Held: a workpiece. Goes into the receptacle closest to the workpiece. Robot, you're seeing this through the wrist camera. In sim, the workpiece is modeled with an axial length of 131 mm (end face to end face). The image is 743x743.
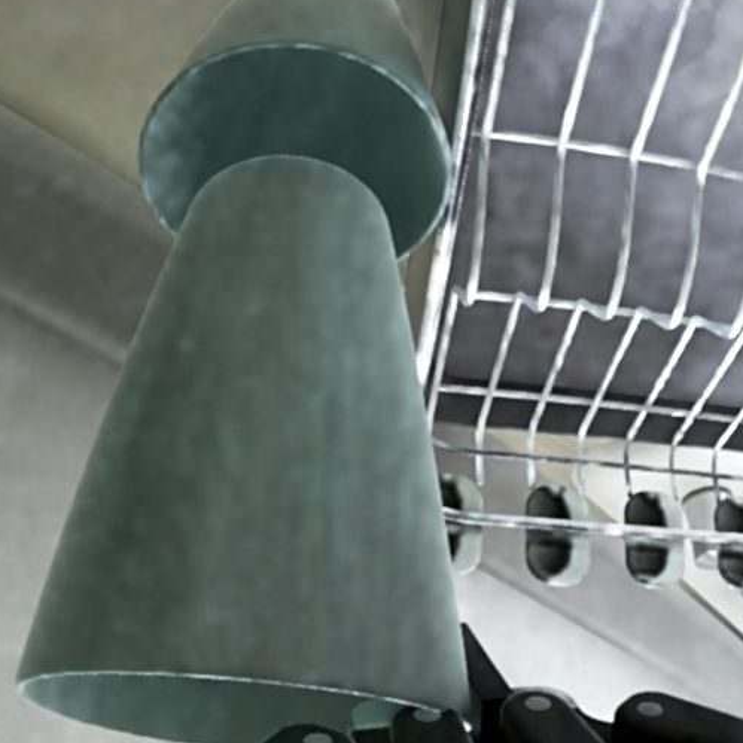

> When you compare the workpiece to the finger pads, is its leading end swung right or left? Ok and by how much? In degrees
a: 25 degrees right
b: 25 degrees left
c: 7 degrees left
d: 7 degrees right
d
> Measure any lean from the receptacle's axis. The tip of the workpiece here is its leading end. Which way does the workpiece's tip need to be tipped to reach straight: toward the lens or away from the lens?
Away from the lens, by 4°.
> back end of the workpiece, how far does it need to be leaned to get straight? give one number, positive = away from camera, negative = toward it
-4°
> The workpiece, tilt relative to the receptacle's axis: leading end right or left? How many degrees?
left, 1 degree
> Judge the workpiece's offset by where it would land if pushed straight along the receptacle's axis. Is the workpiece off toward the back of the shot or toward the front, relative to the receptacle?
Toward the back
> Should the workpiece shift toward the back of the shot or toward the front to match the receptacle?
Toward the front
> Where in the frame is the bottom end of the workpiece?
[288, 224]
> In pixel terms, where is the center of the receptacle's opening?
[292, 177]
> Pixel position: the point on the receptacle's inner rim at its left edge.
[142, 162]
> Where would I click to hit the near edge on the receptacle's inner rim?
[311, 48]
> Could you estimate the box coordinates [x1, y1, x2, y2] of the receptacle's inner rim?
[142, 47, 445, 282]
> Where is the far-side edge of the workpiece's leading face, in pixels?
[280, 285]
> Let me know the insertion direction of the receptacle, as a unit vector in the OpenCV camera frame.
[0.08, -0.89, 0.45]
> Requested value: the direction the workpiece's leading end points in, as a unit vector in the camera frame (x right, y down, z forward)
[0.07, -0.92, 0.39]
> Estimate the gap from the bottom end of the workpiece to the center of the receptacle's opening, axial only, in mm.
15.6 mm
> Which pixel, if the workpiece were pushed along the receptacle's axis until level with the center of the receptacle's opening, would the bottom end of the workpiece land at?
[293, 189]
